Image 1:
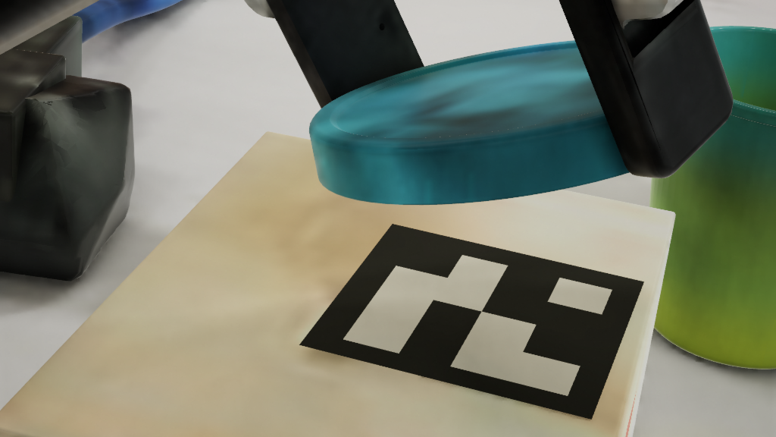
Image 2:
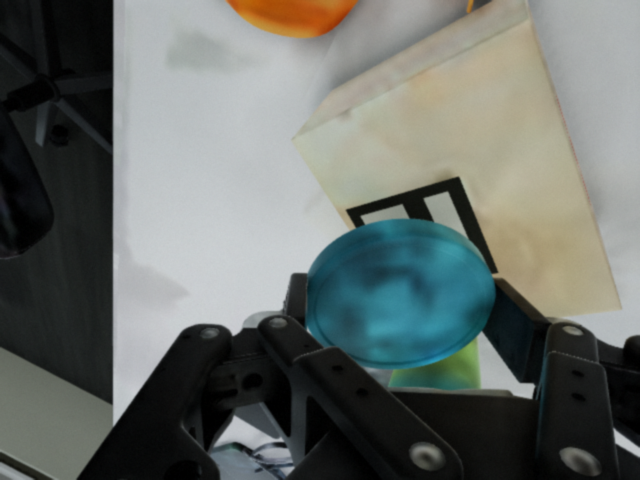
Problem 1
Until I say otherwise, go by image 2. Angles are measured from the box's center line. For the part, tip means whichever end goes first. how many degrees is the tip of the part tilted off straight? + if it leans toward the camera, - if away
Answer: -4°
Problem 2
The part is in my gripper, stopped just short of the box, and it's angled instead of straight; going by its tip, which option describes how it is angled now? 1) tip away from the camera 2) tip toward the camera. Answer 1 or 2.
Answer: 1
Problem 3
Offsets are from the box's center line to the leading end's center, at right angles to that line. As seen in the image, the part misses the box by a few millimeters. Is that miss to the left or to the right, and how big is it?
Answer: To the left, 19 mm
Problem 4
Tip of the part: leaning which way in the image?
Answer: Left
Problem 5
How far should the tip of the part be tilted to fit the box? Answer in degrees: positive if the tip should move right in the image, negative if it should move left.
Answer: +18°
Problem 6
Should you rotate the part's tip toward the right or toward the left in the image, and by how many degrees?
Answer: Toward the right, 18°
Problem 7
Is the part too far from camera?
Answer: Yes
